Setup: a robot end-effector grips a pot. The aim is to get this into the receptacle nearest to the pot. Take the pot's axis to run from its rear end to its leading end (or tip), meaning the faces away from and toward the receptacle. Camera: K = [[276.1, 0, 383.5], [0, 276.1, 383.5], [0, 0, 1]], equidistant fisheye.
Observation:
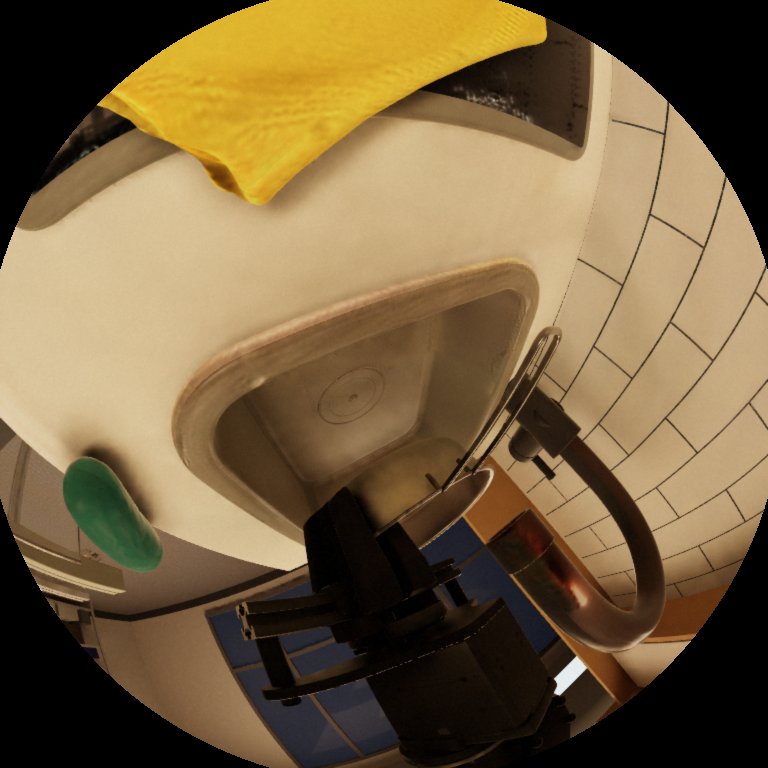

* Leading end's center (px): [391, 491]
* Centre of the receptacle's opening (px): [402, 466]
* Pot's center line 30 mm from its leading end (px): [423, 534]
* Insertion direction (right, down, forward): [-0.52, -0.63, 0.57]
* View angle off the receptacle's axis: 71°

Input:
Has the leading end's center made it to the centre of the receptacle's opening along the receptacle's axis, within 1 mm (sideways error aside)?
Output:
No
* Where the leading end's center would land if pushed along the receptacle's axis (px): [377, 469]

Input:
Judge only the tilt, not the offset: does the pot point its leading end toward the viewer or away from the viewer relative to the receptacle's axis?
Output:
Away

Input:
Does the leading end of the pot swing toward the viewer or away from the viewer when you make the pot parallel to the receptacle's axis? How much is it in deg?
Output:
Toward, 5°

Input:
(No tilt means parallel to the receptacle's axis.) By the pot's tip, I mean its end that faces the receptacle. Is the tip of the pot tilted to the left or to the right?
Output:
The tip is tilted to the left.

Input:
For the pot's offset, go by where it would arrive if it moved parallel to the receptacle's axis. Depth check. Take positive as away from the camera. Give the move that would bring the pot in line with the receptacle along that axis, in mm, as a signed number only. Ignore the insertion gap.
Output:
+20

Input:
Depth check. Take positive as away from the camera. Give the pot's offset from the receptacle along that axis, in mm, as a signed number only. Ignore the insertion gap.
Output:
-20
